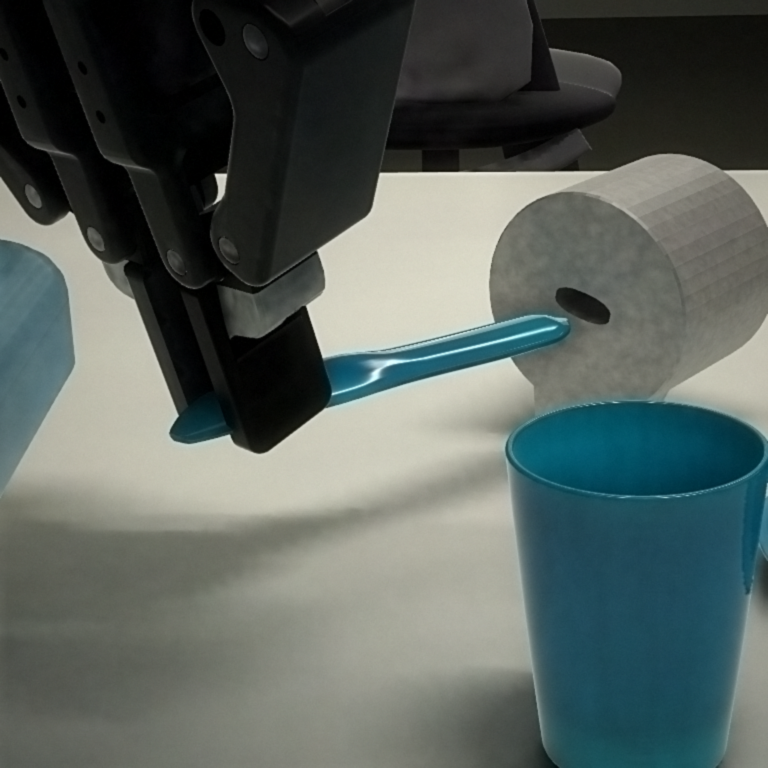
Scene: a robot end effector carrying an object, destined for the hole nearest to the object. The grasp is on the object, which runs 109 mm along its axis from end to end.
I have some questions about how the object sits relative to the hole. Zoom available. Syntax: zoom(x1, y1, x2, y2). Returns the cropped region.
zoom(410, 190, 670, 450)
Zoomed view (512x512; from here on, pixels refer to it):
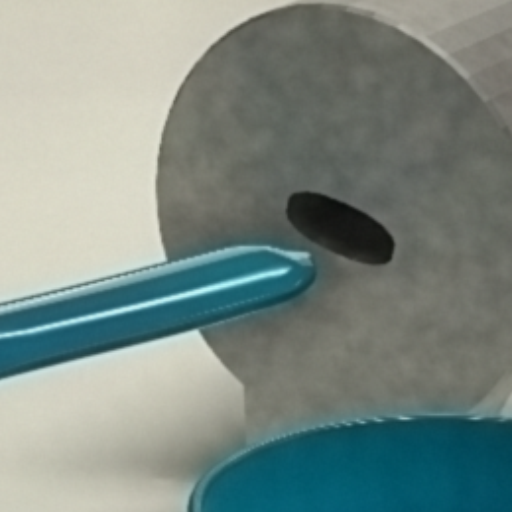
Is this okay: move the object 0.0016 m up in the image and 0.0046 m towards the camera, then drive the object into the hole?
No. Tilt the object's rear end 8 deg down in the image and 8 deg towards the camera, pivoting on its leading end. Then make that move, and slide it straight in.
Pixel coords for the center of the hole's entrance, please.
(339, 228)
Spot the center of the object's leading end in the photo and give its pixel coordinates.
(305, 260)
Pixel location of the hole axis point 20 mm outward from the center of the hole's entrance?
(242, 275)
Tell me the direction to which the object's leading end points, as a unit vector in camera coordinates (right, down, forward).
[0.76, -0.20, 0.61]
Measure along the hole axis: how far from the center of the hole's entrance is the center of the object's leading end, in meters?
0.0023 m
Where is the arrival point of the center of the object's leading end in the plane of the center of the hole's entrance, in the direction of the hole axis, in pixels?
(316, 255)
